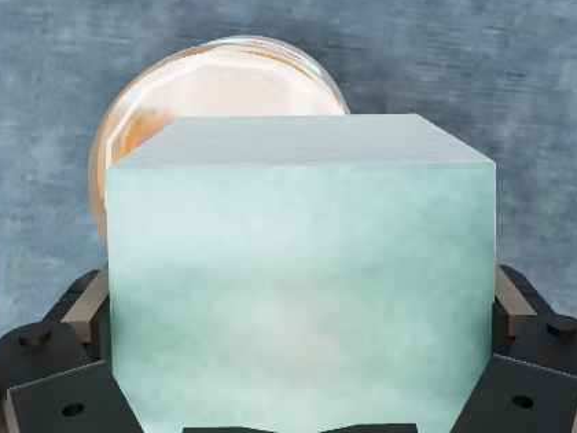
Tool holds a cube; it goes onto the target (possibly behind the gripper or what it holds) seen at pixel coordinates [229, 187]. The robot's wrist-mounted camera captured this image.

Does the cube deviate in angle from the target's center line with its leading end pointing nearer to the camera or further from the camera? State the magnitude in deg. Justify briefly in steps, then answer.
If it were straight, the cube would be seen about 22° from end-on
It's seen about 17° from end-on
Its back end leans 22 - 17 = 5° nearer to the camera, so its leading end points further from the camera
Final answer: 5° further
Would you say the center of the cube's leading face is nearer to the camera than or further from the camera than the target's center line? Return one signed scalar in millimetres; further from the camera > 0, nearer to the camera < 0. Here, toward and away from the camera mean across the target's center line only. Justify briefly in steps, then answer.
Leading end at (299, 234), target at (229, 187)
Gap along the axis ≈ 3.5 mm
Pushed straight on, it lands at (299, 230)
Its miss has a component of 29.4 px further from the camera
Scale that way ≈ 3.17 px/mm
Offset = 29.4 / 3.17 = 9.3 mm
Final answer: 9.3
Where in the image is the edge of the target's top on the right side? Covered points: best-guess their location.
(368, 212)
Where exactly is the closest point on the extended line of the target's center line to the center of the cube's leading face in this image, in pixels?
(227, 191)
